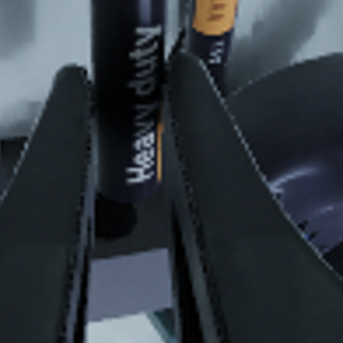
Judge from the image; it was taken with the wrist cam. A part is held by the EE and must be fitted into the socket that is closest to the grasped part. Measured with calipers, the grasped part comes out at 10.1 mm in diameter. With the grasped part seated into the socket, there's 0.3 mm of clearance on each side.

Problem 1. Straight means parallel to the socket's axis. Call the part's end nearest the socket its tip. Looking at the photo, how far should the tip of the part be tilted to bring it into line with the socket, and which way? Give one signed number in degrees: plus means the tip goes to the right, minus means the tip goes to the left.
-11°

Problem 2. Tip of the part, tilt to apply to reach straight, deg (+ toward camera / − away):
-4°

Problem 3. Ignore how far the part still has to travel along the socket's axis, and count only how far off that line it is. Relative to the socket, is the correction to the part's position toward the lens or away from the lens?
Away from the lens

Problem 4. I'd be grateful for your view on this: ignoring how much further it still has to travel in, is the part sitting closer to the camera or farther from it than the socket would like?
closer
